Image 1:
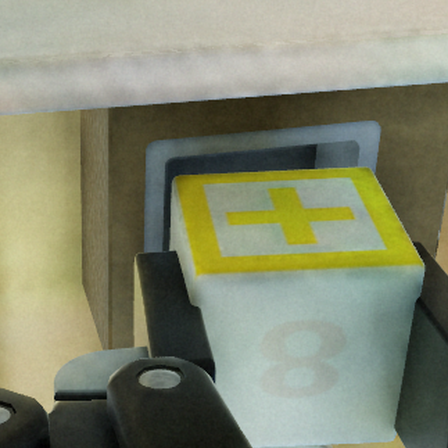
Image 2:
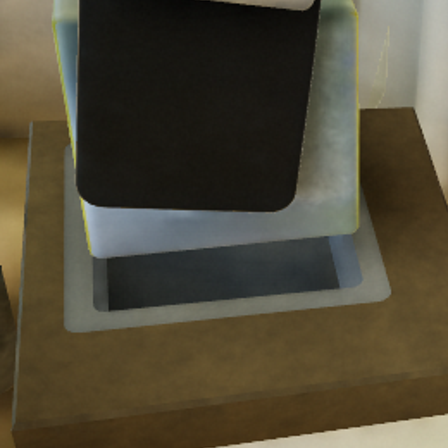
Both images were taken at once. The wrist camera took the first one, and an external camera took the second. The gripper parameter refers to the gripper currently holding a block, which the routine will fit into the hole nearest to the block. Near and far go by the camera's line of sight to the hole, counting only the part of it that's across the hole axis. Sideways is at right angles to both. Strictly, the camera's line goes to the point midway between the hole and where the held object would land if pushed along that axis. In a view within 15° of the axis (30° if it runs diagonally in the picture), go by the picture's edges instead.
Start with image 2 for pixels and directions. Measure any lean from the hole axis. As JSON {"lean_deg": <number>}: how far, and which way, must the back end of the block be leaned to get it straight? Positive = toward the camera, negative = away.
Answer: {"lean_deg": 7}
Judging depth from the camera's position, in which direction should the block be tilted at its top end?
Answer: Toward the camera's position
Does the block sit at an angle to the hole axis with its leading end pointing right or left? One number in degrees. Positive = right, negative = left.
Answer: 1
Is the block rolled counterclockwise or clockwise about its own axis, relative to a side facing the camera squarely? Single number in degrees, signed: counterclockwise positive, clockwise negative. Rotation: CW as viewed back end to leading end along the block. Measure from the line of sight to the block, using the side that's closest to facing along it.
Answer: 1
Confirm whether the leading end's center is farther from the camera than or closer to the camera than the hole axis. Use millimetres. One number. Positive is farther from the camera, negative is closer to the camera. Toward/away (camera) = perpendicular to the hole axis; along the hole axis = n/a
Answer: 0.4
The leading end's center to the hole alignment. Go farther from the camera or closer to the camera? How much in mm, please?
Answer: Closer, 0.4 mm
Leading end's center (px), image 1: (264,254)
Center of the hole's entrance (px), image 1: (256,237)
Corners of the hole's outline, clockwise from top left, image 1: (165,156), (360,139), (339,309), (160,327)
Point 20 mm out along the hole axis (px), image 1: (297,304)
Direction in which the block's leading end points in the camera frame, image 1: [-0.01, -0.54, 0.84]
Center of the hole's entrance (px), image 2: (223,218)
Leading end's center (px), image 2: (220,184)
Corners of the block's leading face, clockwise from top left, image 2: (90,135), (325,121), (360,236), (87,264)
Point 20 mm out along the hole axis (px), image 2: (213,87)
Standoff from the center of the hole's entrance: 5.3 mm
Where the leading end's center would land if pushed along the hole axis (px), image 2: (222,216)
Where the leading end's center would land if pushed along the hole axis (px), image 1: (254,237)
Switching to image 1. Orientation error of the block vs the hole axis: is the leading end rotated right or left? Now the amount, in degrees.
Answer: Right, 7°
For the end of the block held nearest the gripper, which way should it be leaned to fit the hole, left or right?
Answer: right
